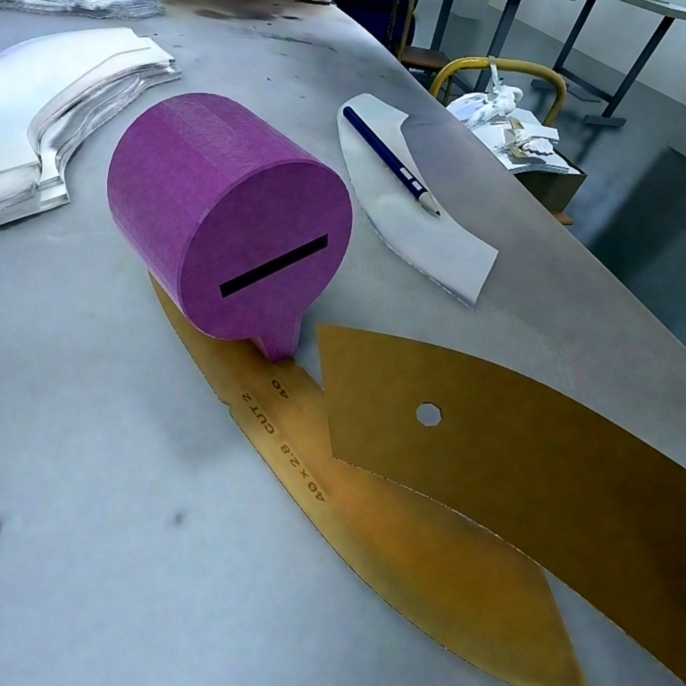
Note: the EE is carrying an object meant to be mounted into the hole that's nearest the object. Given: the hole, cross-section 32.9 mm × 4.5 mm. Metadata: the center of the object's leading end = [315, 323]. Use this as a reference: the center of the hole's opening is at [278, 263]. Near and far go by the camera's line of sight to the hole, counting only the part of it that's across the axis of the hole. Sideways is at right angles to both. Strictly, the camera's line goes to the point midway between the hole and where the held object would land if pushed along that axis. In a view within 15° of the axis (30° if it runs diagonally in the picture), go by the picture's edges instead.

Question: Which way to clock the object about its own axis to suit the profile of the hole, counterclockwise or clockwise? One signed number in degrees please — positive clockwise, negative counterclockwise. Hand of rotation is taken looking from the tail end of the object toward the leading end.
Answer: 11
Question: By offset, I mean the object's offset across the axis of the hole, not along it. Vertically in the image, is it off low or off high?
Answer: Low
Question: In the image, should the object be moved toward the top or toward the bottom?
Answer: Top
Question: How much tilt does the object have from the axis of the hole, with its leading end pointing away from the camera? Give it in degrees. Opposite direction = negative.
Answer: -1
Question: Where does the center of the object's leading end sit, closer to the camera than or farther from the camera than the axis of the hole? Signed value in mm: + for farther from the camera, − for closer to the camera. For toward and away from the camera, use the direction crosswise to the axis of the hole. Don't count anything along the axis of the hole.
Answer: -5
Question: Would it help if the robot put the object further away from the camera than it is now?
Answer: Yes
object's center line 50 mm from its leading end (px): [502, 510]
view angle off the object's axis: 63°
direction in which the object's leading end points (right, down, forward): [-0.66, -0.65, 0.37]
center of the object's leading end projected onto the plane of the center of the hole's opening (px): [258, 266]
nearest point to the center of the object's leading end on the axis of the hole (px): [334, 317]
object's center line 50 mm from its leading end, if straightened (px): [503, 511]
